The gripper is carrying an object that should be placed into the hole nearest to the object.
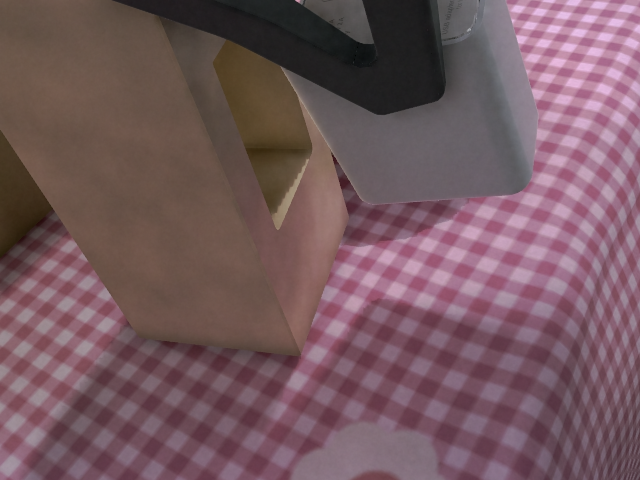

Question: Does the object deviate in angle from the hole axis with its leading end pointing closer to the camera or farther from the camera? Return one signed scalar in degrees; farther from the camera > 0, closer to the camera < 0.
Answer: 6
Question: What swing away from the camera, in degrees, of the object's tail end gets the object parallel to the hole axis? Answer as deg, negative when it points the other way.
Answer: 6
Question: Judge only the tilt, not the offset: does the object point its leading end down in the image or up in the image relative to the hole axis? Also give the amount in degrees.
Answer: down, 7 deg
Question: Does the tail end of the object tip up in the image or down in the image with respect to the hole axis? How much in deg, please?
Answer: up, 7 deg
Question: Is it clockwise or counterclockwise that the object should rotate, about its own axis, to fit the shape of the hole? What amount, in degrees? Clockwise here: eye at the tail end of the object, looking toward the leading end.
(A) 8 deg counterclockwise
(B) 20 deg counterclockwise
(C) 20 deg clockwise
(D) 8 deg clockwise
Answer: D
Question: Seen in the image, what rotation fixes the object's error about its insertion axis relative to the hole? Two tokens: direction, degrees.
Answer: clockwise 8
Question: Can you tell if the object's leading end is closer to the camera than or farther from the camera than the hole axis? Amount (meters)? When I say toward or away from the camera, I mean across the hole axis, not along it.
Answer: farther, 0.0061 m
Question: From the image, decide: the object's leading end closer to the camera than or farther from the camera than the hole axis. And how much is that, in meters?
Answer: farther, 0.0061 m
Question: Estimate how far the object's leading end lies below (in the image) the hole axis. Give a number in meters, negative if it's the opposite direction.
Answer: -0.0020
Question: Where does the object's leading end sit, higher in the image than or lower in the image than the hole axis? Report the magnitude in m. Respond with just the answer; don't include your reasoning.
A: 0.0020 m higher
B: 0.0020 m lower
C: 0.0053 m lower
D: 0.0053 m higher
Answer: A
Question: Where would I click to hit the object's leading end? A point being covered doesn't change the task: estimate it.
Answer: (332, 103)
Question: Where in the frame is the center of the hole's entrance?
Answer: (270, 112)
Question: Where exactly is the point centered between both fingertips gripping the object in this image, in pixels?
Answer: (424, 52)
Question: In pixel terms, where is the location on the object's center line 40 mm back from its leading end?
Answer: (513, 77)
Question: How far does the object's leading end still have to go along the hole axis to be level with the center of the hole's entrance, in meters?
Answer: 0.0121 m
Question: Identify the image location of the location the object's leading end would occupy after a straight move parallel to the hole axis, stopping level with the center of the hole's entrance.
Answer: (281, 103)
